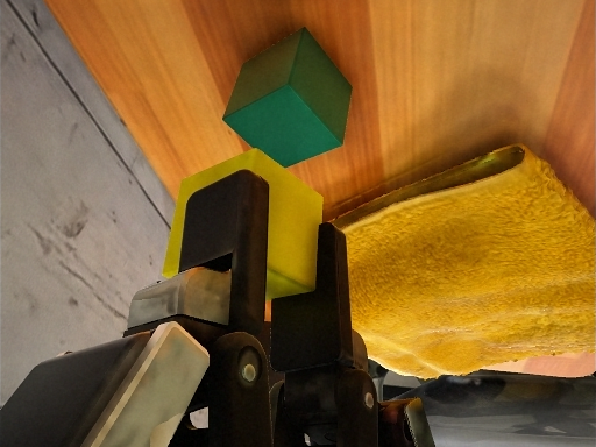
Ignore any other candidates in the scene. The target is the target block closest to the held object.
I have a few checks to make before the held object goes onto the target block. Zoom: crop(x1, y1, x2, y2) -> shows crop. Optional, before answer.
crop(110, 20, 400, 310)
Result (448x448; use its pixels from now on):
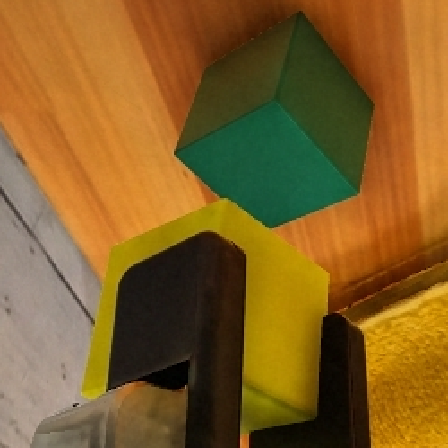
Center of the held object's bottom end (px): (221, 259)
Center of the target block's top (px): (266, 175)
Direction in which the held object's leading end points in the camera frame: [0.07, -0.89, 0.45]
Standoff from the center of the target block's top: 0.028 m
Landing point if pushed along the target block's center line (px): (252, 152)
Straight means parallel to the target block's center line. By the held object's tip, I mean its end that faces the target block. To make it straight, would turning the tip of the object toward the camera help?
No
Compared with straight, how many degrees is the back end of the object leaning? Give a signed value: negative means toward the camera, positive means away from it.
+5°
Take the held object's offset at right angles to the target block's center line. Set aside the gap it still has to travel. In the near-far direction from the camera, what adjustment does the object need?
Move it farther from the camera.
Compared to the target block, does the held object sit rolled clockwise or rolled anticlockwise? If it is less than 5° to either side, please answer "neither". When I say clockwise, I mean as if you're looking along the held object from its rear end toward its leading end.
neither
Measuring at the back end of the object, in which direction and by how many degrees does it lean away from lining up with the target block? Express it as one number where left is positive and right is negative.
-7°
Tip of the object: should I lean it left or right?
Right.
